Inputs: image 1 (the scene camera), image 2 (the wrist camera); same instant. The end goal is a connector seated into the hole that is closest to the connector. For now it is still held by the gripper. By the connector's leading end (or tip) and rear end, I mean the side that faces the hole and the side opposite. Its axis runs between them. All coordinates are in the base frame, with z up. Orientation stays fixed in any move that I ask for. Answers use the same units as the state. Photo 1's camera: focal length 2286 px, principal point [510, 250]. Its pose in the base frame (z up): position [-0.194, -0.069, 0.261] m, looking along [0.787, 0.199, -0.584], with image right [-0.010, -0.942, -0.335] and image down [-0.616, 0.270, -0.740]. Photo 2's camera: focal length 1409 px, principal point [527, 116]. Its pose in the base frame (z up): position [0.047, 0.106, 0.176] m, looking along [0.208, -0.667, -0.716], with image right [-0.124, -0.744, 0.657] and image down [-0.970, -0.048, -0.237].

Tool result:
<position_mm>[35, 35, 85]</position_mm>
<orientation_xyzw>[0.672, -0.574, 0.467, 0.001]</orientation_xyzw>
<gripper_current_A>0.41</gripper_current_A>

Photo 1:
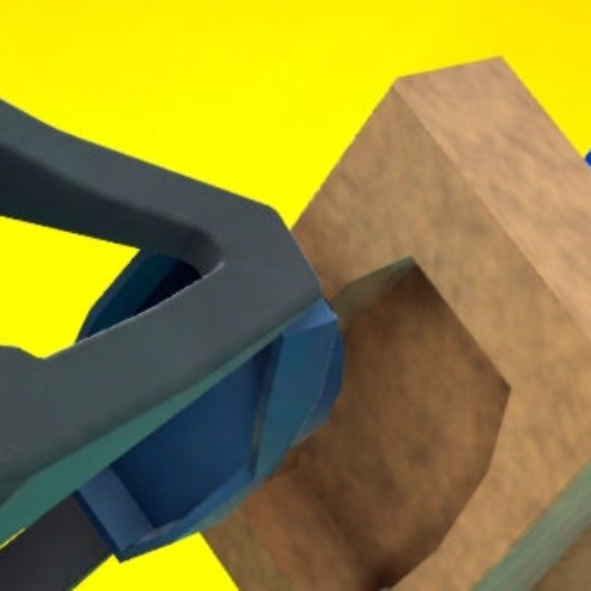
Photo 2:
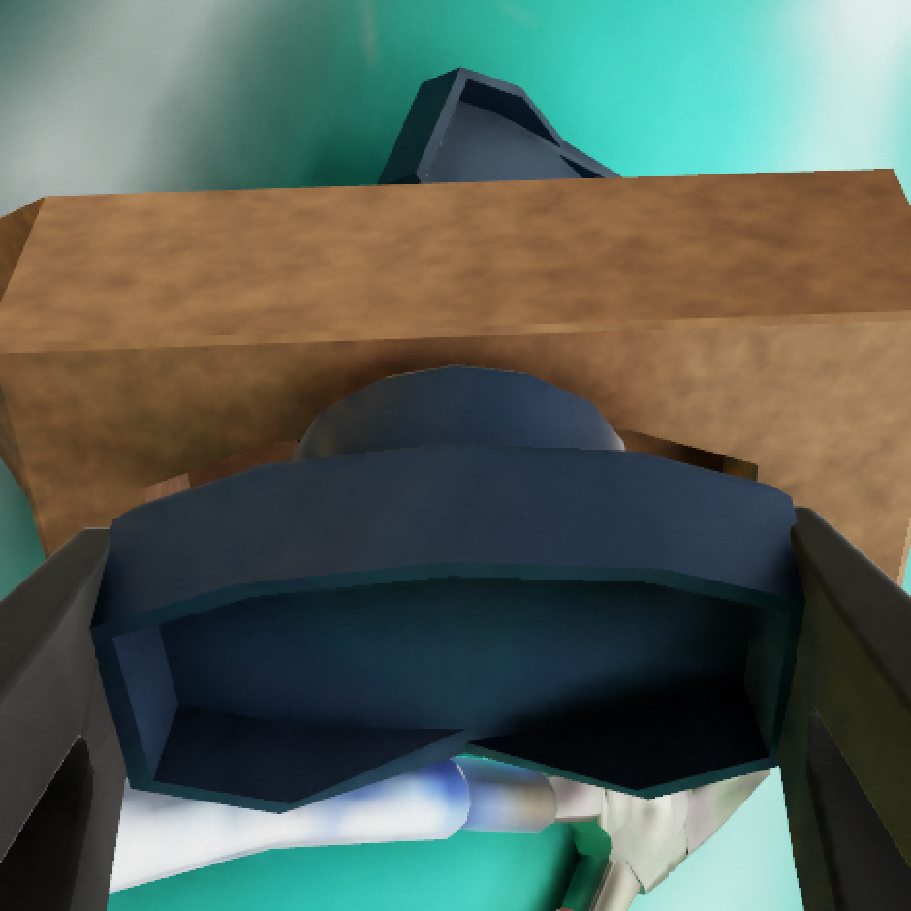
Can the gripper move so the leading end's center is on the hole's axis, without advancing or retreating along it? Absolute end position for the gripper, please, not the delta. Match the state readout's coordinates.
[23, 29, 75]

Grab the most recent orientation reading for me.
[0.672, -0.574, 0.467, 0.001]

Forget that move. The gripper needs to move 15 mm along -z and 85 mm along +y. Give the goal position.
[35, 120, 70]
